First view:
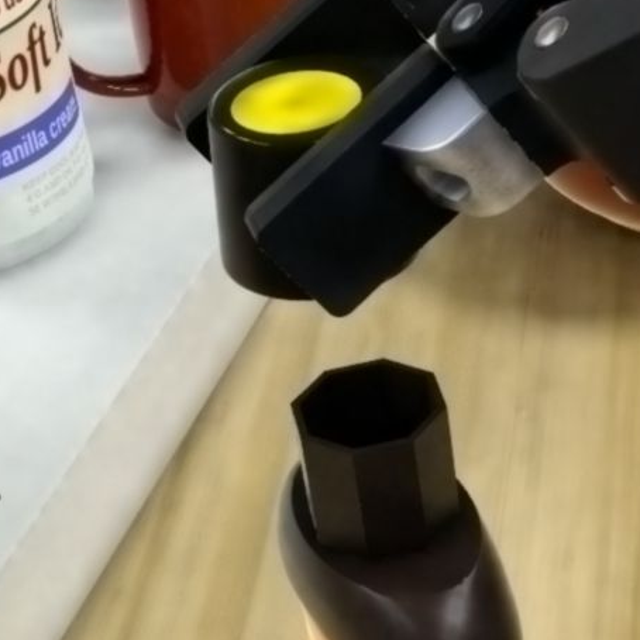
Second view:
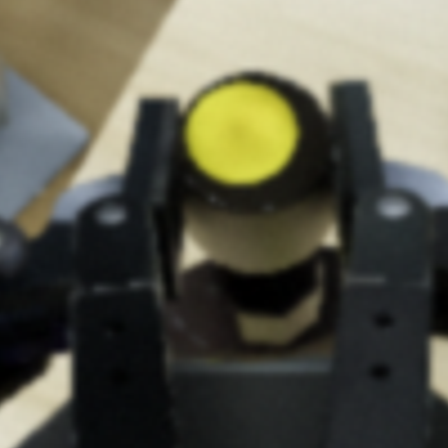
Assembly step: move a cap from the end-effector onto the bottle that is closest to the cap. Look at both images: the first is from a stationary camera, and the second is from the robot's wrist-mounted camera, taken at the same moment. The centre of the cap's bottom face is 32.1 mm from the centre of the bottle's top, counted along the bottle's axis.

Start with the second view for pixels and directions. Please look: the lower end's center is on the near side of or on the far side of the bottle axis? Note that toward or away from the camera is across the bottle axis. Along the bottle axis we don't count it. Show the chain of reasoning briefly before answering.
The second view: lower end at (258, 196), bottle at (265, 265)
The first view: lower end at (323, 245), bottle at (368, 405)
Let g be the gap along the axis, d the offset away from the second view's camera, and s the offset to the right in the second view
s ≈ 0.3 mm
In the second view it looks 13.7 mm out along the axis: 0.33 g + 0.94 d = 13.7
In the first view it looks 25.6 mm out along the axis: 0.81 g - 0.18 d + 0.56 s = 25.6
Solving: g = 32.1 mm, d = 3.3 mm
Answer: far side

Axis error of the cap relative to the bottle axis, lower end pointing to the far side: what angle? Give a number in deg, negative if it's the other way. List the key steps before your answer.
Lower end at (258, 196)
20 mm back along its center line: (254, 153)
If it were straight, that would be at (253, 152)
The difference has a component of 0.9 px to the near side
At about 4.98 px/mm, that's 0.9 / 4.98 = 0.2 mm
Its tail end leans asin(0.2 / 20) = 1° that way, so its lower end points to the far side
Answer: 1

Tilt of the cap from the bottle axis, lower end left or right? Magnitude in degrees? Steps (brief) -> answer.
Lower end at (258, 196)
20 mm back along its center line: (254, 153)
If it were straight, that would be at (253, 152)
The difference has a component of 1.0 px right
At about 5.55 px/mm, that's 1.0 / 5.55 = 0.2 mm
Its tail end leans asin(0.2 / 20) = 1° that way, so its lower end points left
Answer: 1° left
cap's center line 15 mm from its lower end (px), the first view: (310, 161)
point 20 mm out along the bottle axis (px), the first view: (353, 304)
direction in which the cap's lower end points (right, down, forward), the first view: [0.10, 0.80, 0.59]
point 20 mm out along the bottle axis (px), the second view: (261, 233)
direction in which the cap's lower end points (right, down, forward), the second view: [0.03, 0.52, 0.85]
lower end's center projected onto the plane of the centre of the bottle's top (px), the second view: (265, 252)
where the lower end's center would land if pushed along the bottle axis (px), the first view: (350, 410)
